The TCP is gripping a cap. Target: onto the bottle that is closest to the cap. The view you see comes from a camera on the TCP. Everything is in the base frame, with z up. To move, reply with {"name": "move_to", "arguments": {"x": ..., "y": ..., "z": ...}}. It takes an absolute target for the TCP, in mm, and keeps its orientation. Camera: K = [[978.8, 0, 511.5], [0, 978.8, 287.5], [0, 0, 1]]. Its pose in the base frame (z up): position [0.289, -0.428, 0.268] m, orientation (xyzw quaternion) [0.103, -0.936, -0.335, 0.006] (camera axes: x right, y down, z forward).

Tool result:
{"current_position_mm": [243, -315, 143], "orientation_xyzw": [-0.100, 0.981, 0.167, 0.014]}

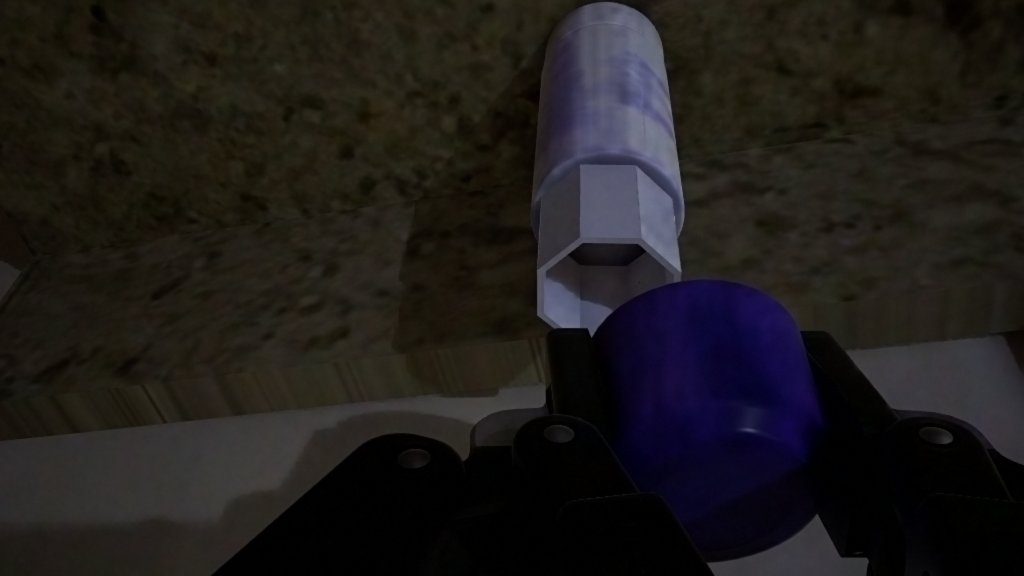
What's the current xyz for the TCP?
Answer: [243, -315, 143]
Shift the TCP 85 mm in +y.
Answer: {"name": "move_to", "arguments": {"x": 243, "y": -230, "z": 143}}
